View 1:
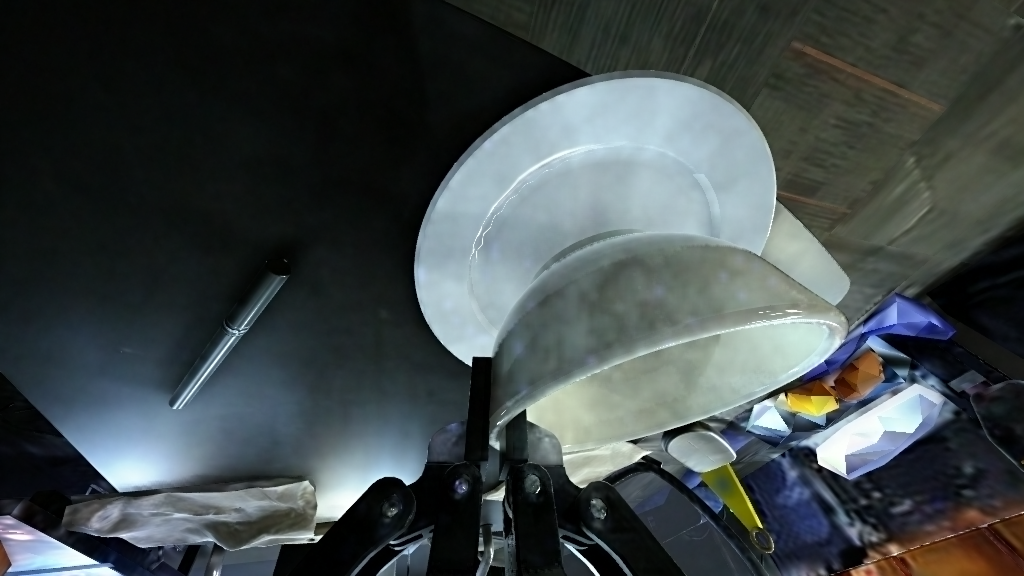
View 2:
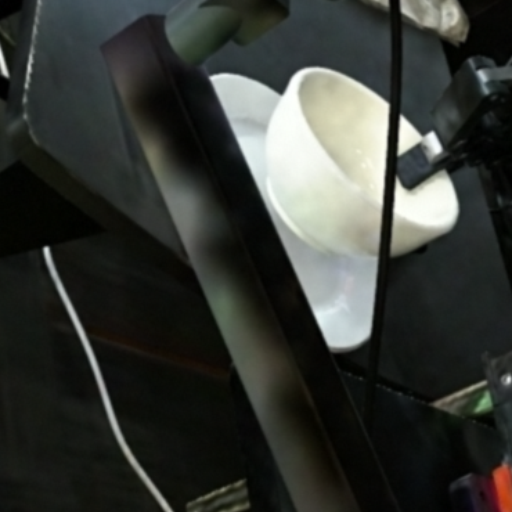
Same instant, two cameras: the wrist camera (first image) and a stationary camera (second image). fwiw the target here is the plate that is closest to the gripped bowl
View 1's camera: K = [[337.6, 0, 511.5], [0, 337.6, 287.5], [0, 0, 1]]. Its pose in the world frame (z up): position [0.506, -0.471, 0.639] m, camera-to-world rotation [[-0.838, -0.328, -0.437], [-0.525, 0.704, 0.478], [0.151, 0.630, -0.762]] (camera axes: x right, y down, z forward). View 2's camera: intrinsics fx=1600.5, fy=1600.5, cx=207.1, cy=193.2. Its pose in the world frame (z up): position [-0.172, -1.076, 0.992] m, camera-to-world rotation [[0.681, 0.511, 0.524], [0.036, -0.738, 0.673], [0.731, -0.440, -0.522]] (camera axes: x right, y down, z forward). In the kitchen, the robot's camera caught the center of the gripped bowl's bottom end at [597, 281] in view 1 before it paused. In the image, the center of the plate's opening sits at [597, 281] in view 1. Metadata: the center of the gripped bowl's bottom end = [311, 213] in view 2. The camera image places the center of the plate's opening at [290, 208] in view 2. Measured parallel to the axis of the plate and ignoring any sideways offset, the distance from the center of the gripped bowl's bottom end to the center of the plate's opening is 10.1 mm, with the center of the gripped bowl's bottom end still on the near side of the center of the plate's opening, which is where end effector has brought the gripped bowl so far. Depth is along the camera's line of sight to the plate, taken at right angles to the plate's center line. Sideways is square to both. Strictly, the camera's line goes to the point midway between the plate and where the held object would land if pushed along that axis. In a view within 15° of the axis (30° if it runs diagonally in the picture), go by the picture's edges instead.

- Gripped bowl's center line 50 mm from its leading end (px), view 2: [363, 160]
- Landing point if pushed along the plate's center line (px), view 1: [591, 269]
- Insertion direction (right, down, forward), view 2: [-0.73, 0.44, 0.52]
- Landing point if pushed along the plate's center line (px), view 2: [299, 220]
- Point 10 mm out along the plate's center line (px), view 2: [302, 201]
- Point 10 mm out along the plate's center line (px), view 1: [604, 293]
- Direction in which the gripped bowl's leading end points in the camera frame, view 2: [-0.60, 0.64, 0.47]
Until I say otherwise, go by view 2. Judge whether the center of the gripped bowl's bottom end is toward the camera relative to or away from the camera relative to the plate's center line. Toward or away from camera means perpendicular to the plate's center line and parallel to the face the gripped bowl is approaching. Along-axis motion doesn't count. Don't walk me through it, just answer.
Away
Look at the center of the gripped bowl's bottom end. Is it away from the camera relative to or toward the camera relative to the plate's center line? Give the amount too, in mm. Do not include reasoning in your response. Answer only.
Away, 2 mm
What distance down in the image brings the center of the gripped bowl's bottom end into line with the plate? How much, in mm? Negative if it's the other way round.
-9
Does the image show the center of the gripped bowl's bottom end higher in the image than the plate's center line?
No
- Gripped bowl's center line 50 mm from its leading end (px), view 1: [639, 376]
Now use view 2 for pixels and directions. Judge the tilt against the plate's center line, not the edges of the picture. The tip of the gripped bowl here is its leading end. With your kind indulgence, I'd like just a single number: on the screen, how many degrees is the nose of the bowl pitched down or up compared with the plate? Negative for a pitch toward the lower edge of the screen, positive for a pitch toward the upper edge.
-14°
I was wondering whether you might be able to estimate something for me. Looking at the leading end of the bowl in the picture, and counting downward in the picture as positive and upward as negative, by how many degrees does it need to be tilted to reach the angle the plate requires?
-14°
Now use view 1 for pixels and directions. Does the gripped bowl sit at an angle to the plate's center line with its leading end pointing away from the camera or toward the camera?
Toward
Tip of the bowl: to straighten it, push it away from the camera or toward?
Away
